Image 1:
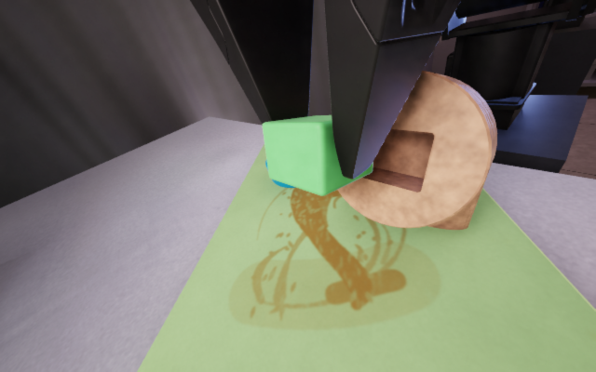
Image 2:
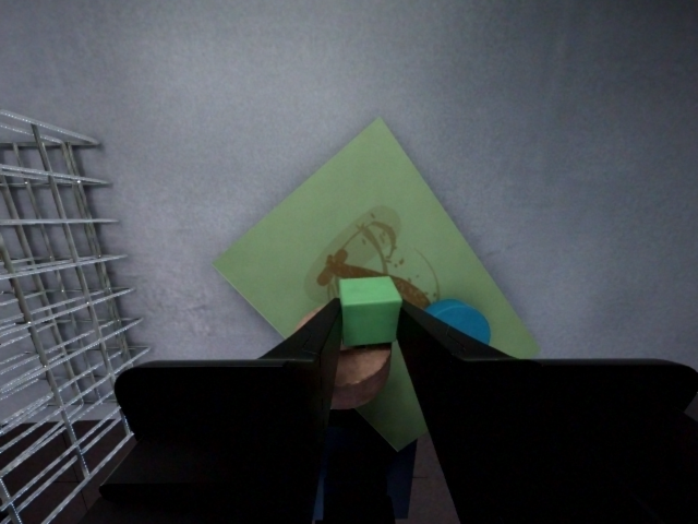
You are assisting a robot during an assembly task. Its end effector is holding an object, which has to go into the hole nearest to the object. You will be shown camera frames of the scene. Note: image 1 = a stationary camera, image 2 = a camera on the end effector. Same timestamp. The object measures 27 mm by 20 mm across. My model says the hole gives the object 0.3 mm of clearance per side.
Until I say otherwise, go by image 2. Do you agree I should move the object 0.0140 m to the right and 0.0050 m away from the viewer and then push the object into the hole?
Not yet. That move goes the wrong way. Swing the object's tail end 3° to the left, pivoting on its leading end. Roll it 4° clockwise, as seen from its tail end. Move the object 0.0140 m to the left and 0.0050 m away from the viewer. Then guide it straight in.
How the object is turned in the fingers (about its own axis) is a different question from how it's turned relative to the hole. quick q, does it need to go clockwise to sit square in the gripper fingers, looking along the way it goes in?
yes
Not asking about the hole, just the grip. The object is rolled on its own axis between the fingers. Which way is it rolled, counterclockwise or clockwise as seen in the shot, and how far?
Counterclockwise, 6°
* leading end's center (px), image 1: [342, 142]
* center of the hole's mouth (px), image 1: [386, 157]
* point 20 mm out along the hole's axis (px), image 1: [358, 170]
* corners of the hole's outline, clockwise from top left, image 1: [355, 125], [435, 133], [420, 193], [351, 174]
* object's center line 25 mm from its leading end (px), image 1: [293, 155]
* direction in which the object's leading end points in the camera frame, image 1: [0.74, -0.29, 0.60]
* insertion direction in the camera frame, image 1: [0.70, -0.29, 0.65]
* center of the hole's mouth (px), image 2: [341, 334]
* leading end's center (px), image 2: [366, 329]
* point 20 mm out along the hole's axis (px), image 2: [338, 308]
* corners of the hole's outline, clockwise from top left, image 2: [318, 322], [363, 319], [367, 348], [315, 351]
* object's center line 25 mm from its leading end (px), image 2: [368, 291]
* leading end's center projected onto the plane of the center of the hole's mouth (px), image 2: [366, 340]
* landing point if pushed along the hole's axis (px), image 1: [354, 138]
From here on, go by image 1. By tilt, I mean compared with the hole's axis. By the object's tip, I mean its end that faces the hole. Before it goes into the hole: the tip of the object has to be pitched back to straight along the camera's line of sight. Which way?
Away from the lens
